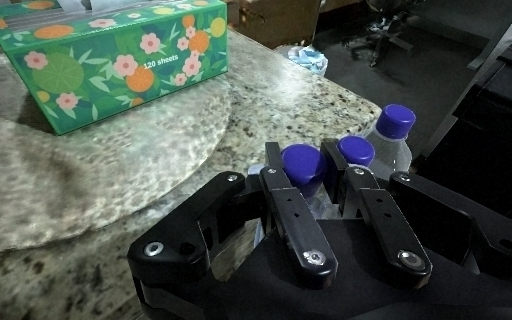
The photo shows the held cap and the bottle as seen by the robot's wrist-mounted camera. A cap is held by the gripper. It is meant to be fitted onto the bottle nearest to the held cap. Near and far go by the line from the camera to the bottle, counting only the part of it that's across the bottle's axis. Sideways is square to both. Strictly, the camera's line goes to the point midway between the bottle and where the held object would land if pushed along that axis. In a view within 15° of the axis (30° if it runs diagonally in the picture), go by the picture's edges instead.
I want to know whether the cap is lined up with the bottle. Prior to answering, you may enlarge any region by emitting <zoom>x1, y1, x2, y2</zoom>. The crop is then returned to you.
<zoom>240, 130, 360, 250</zoom>
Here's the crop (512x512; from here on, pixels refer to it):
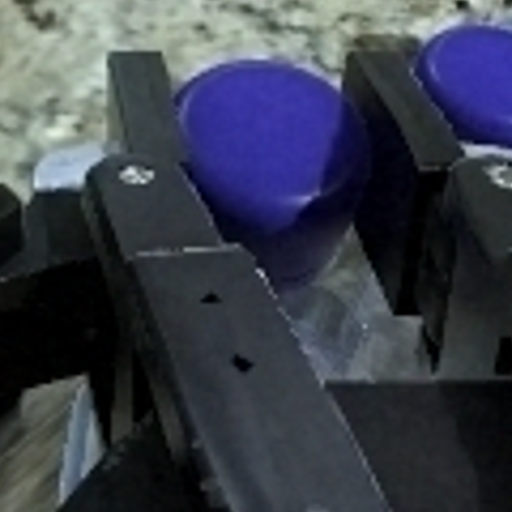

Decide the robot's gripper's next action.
Swing the cap's tail end 3 deg to the far side, pivoting on its bottom. Move the cap 12.6 mm right and 9.2 mm to the near side. Then slide it straight on.

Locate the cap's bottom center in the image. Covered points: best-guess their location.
[245, 214]

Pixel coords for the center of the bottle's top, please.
[298, 334]

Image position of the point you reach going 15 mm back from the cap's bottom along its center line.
[263, 151]

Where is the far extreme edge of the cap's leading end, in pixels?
[269, 144]

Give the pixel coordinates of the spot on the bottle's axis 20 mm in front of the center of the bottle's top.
[327, 253]

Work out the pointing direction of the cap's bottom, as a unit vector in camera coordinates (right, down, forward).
[-0.05, 0.64, 0.77]

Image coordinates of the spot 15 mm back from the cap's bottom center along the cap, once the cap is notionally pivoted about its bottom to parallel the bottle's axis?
[263, 146]

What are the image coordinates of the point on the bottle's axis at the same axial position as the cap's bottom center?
[314, 288]

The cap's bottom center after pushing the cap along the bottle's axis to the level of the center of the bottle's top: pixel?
[232, 261]

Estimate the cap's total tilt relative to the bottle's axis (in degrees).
4 deg
